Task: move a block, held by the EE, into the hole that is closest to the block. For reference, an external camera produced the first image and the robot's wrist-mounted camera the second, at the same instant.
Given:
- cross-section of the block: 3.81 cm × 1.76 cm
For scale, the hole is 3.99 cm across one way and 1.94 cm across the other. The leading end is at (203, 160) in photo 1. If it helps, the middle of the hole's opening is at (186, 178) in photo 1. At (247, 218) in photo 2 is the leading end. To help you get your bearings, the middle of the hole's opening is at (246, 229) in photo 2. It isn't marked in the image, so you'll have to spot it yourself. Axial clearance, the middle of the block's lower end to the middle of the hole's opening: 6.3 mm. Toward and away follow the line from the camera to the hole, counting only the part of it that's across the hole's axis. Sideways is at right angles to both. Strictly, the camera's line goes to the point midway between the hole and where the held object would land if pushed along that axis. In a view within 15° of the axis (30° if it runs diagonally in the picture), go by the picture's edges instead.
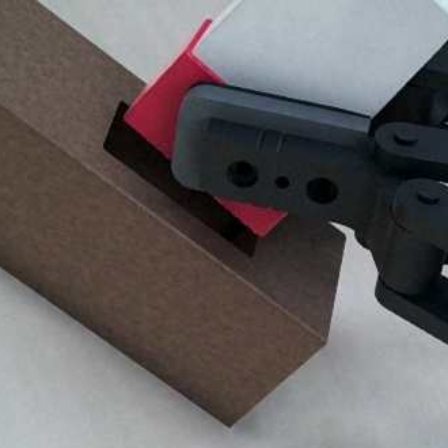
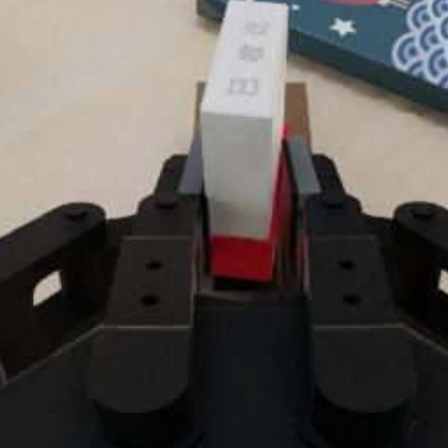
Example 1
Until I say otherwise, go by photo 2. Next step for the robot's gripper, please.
Turn the block 8° counterclockwise, as seen from its tail end. Then slide it straight in.

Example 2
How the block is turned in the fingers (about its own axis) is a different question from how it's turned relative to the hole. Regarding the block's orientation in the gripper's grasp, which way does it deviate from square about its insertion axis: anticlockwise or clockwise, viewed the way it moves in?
Clockwise

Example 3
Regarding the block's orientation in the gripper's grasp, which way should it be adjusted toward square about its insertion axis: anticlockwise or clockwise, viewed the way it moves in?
Anticlockwise
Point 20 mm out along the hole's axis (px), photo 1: (244, 120)
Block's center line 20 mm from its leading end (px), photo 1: (262, 100)
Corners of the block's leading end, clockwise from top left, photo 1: (147, 82), (282, 199), (261, 239), (121, 118)
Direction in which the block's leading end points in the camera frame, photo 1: [-0.62, 0.58, 0.53]
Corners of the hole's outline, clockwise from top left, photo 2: (215, 173), (277, 173), (282, 291), (212, 291)
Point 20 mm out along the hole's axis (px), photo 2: (247, 193)
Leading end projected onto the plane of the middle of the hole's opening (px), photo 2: (247, 229)
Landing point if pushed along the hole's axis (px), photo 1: (186, 177)
